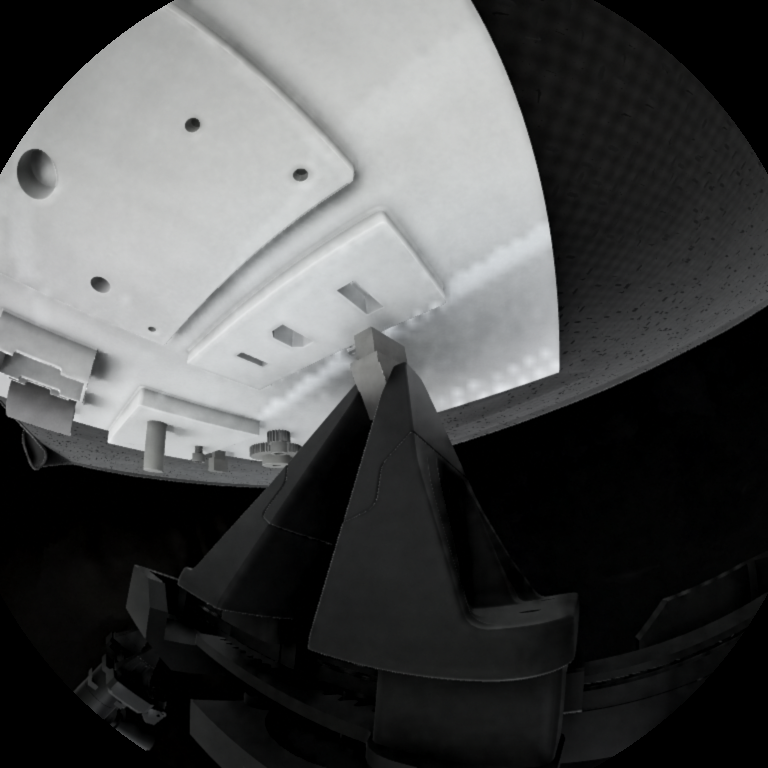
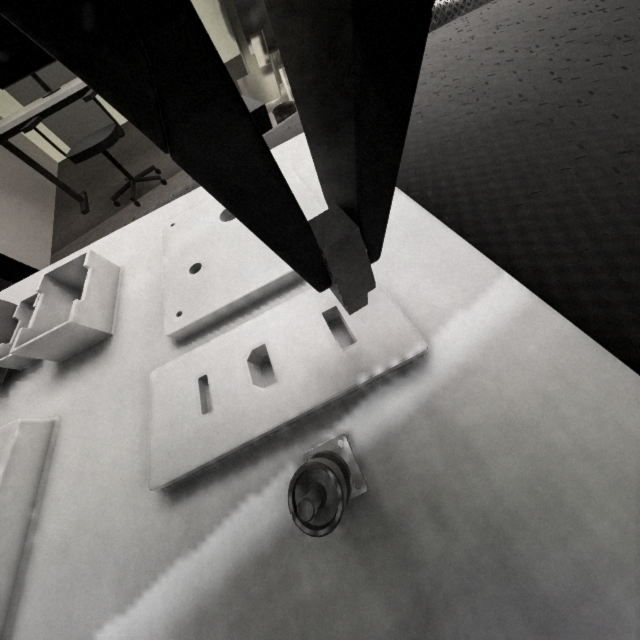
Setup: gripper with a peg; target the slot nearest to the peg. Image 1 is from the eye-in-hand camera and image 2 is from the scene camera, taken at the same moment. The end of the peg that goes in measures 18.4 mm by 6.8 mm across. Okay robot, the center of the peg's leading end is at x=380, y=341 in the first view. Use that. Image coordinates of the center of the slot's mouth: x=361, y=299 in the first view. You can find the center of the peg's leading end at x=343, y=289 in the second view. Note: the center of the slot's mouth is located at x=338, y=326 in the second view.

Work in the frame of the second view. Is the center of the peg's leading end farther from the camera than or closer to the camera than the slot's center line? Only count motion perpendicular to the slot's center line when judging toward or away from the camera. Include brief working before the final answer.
The second view: leading end at x=343, y=289, slot at x=338, y=326
The first view: leading end at x=380, y=341, slot at x=361, y=299
Let g be the gap along the axis, d the offset away from the second view's camera, and s the offset to the right in the second view
s ≈ 5.5 mm
In the second view it looks 10.8 mm out along the axis: 0.42 g + 0.9 d - 0.07 s = 10.8
In the first view it looks 14.2 mm out along the axis: 0.77 g - 0.61 d - 0.2 s = 14.2
Solving: g = 21.7 mm, d = 2.3 mm
Answer: farther
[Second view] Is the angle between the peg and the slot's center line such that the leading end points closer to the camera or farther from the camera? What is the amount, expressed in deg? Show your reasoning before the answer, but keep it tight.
If it were straight, the peg would be seen about 35° from end-on
It's seen about 33° from end-on
Its tail end leans 35 - 33 = 2° closer to the camera, so its leading end points farther from the camera
Answer: farther, 2°
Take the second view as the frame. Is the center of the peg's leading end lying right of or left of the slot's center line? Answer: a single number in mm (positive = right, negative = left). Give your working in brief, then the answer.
Leading end at x=343, y=289, slot at x=338, y=326
Gap along the axis ≈ 21.7 mm
Pushed straight in, it lands at x=349, y=318
Its miss has a component of 13.0 px right
Scale that way ≈ 2.37 px/mm
Offset = 13.0 / 2.37 = 5.5 mm
Answer: 5.5
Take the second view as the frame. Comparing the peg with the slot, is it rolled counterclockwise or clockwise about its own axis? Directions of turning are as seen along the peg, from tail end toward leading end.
counterclockwise
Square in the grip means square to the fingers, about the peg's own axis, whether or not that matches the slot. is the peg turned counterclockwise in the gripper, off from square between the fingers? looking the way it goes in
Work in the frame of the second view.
yes
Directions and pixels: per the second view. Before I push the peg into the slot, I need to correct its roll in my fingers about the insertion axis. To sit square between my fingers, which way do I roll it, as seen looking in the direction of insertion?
Clockwise
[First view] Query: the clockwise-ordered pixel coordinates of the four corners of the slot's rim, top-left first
x=336, y=290, x=354, y=280, x=383, y=307, x=367, y=315
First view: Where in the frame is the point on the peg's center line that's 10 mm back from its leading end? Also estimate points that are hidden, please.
x=384, y=369
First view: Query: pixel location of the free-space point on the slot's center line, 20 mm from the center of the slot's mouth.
x=366, y=344
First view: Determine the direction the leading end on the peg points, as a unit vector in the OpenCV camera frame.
[-0.14, -0.92, 0.38]
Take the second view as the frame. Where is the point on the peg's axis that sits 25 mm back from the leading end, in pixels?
x=329, y=228
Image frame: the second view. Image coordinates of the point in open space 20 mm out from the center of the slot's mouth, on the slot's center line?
x=329, y=302
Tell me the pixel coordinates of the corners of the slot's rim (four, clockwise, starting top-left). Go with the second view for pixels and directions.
x=321, y=313, x=336, y=305, x=357, y=341, x=340, y=350
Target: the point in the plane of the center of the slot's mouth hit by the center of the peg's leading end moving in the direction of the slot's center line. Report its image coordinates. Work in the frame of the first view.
x=372, y=291
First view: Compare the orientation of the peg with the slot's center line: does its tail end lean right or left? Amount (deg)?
0°
